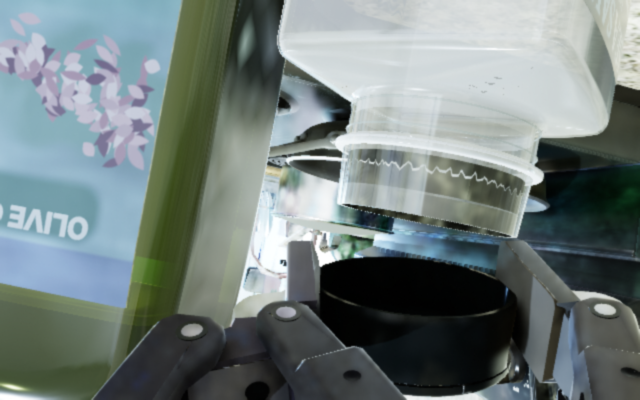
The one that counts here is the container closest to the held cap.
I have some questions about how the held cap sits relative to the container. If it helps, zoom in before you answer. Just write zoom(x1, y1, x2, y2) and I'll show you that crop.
zoom(250, 20, 630, 400)
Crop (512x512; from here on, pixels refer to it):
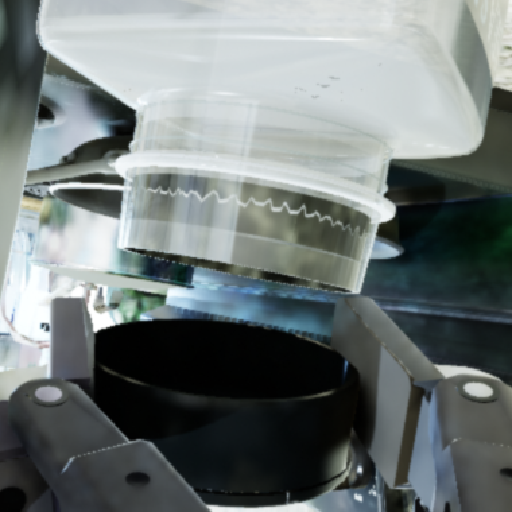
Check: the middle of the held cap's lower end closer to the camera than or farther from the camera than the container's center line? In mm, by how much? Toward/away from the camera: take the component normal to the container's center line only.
Unclear from this view: probably between 5 mm closer and 19 mm farther. A closer look or another angle would help.
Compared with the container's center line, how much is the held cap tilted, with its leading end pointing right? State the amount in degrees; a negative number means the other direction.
-5
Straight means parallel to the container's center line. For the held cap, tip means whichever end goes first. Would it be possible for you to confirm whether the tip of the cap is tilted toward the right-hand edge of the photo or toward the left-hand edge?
It is tilted toward the left-hand edge.
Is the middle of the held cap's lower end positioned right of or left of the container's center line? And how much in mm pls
Left, 1 mm
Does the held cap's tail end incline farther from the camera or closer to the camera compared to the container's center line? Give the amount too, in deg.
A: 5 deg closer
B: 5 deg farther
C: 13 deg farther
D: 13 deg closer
C
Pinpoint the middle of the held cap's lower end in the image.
(217, 353)
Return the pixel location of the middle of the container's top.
(234, 271)
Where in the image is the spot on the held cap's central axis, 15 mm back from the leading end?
(211, 424)
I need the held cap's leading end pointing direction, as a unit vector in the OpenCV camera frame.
[0.05, -0.99, -0.16]
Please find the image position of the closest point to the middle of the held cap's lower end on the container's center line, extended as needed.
(220, 353)
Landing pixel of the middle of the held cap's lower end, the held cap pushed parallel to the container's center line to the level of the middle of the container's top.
(231, 271)
